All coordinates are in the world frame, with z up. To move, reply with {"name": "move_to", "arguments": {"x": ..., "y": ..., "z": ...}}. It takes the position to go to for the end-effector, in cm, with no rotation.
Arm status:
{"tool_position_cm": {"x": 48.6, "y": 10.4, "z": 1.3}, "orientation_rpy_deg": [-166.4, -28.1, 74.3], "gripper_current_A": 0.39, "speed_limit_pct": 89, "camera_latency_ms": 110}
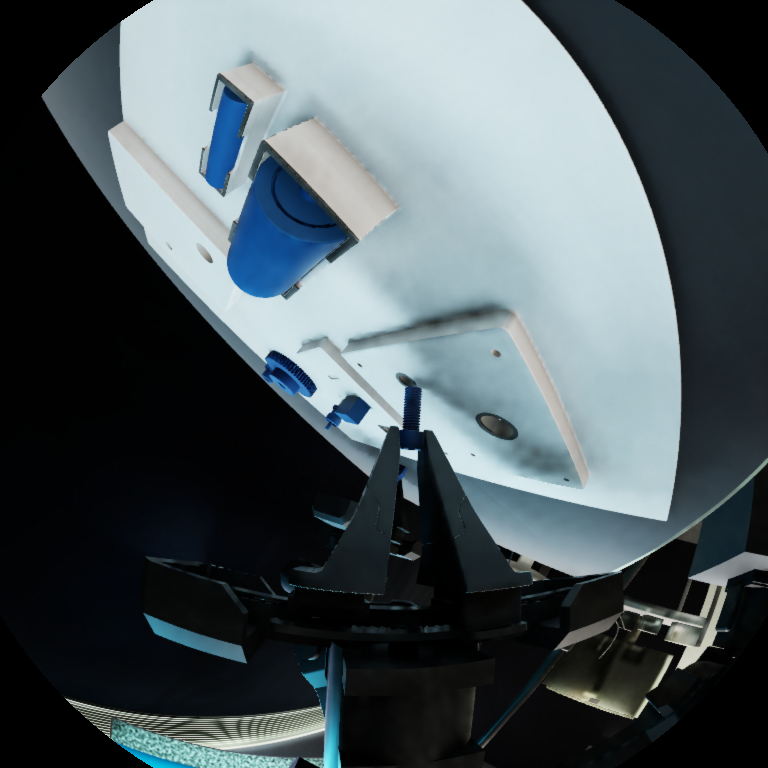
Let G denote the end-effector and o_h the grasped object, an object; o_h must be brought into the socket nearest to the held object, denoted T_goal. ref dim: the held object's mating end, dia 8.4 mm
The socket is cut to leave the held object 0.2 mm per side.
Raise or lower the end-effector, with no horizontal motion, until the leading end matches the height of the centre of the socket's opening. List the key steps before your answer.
Now at {"x": 48.6, "y": 10.4, "z": 1.3}
Move by {"x": 0.0, "y": 0.0, "z": -0.4}
x: 48.6 + 0.0 = 48.6
y: 10.4 + 0.0 = 10.4
z: 1.3 - 0.4 = 0.9
Answer: {"name": "move_to", "arguments": {"x": 48.6, "y": 10.4, "z": 0.9}}
